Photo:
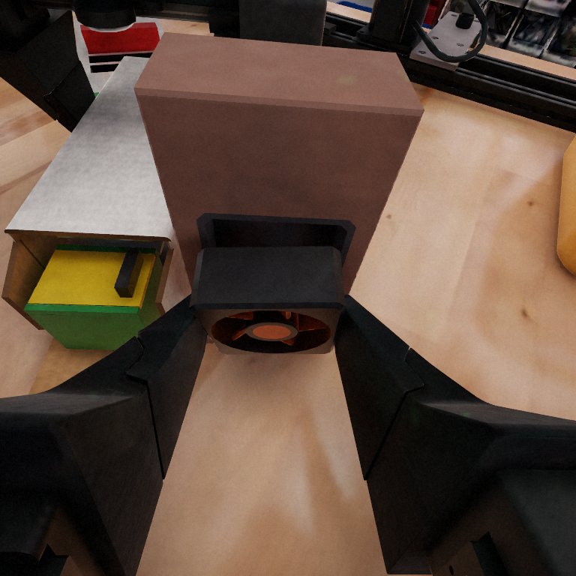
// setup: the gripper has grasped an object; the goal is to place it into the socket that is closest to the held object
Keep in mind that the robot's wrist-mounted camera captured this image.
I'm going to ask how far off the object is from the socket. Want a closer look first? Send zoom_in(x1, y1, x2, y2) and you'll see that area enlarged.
zoom_in(190, 150, 450, 410)
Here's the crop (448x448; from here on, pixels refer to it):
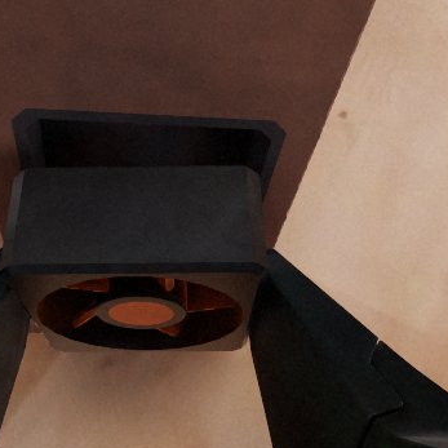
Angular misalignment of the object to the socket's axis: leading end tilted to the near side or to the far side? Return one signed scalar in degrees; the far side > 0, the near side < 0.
-7
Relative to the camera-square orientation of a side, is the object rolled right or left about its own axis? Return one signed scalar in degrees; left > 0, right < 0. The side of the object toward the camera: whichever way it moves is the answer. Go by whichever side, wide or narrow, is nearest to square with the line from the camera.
5
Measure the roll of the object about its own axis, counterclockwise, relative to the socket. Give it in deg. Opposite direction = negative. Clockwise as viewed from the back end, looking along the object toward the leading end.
6
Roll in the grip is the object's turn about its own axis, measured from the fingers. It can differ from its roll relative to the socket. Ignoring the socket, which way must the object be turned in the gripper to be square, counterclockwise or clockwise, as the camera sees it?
It must be turned clockwise in the gripper.
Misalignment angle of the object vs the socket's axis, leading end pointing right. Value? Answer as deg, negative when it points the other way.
1
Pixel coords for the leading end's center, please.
[143, 224]
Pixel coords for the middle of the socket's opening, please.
[145, 202]
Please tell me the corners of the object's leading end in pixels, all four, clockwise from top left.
[10, 164], [260, 160], [240, 268], [60, 270]
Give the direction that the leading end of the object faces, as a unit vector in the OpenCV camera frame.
[0.00, -0.88, 0.48]
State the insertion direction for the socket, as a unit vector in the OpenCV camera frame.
[-0.01, -0.82, 0.58]
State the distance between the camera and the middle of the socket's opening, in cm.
11.6 cm
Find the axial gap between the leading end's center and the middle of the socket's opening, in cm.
0.51
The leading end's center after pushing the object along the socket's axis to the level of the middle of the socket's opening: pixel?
[144, 204]
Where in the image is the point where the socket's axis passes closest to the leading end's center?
[145, 222]
